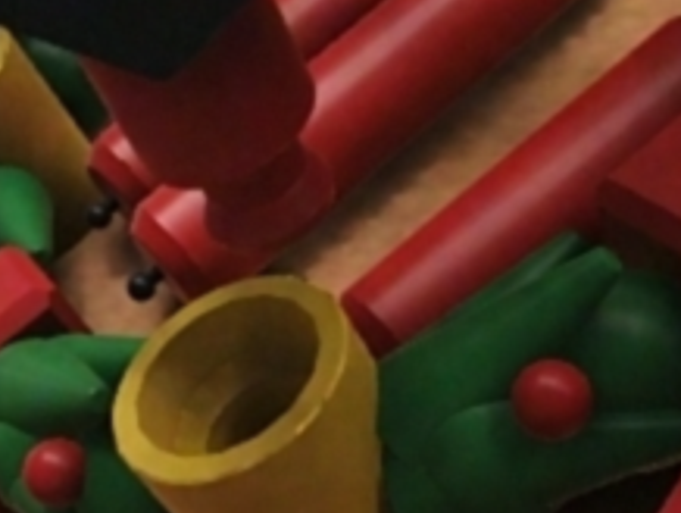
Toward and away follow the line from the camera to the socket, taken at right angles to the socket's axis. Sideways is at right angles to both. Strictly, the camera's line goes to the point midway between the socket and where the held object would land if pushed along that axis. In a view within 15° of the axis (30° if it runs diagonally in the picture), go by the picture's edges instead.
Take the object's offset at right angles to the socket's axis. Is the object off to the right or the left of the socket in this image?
The right

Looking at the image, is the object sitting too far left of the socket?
No

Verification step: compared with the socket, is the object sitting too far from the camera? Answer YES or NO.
YES

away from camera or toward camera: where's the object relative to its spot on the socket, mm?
away from camera, 3.1 mm

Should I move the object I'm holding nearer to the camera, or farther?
I should move it nearer.

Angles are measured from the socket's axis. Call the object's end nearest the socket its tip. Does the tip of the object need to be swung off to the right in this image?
Yes.

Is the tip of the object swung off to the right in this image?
No.
